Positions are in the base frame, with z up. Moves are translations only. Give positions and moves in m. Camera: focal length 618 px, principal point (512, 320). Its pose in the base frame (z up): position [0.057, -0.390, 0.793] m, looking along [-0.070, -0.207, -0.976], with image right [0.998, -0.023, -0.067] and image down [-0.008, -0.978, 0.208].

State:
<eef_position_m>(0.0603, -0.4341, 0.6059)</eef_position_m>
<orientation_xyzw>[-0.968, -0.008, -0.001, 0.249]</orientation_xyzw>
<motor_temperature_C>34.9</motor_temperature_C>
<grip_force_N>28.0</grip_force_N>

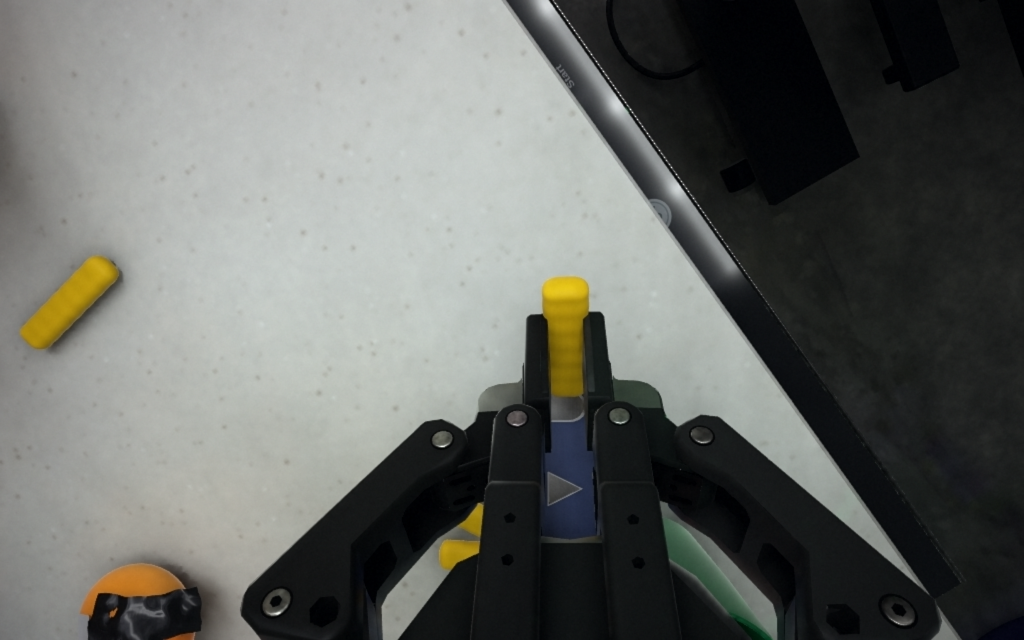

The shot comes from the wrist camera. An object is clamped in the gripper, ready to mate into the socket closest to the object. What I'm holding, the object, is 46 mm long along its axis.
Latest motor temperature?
34.9 C
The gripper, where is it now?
(0.0603, -0.4341, 0.6059)
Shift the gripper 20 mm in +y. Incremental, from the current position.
(0.0000, 0.0200, 0.0000)
